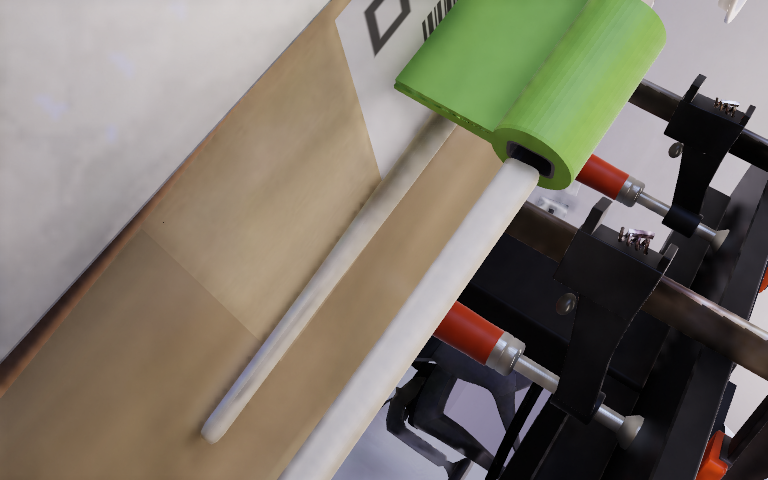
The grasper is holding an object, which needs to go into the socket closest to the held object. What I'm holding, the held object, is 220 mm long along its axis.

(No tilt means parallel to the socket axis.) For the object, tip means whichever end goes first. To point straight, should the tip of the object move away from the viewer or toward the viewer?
toward

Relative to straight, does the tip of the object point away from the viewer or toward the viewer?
away
